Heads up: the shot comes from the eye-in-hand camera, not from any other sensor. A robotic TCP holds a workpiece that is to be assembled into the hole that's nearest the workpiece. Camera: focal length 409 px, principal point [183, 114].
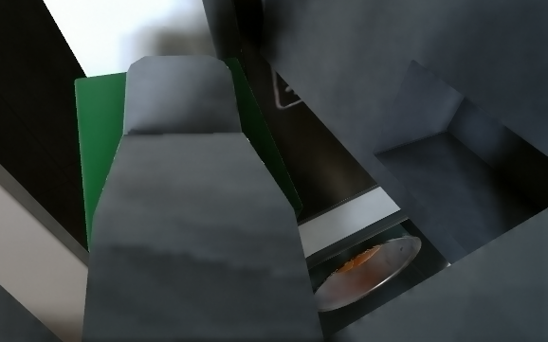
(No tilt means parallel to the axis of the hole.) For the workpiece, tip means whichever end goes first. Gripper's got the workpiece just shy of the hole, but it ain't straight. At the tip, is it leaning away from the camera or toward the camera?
Toward
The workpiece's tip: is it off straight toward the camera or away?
Toward, by 2°.
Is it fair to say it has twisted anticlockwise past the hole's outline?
No
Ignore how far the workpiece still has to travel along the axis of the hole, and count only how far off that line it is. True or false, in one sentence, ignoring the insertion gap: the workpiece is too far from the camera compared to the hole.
True, it is too far from the camera.
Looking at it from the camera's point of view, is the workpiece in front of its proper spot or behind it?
behind
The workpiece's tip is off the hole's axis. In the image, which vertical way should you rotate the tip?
Up
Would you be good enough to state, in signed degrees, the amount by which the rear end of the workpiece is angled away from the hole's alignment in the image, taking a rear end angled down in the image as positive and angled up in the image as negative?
-7°
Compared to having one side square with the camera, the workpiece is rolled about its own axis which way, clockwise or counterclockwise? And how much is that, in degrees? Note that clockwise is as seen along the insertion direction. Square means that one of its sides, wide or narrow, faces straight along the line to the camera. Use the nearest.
counterclockwise, 31°
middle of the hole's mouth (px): [465, 178]
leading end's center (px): [255, 156]
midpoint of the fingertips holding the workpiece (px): [175, 138]
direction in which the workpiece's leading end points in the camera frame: [0.97, -0.15, 0.17]
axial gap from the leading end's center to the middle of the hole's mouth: 27.8 mm
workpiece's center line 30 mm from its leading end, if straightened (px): [125, 196]
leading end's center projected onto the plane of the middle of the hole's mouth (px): [358, 125]
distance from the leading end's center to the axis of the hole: 27.8 mm
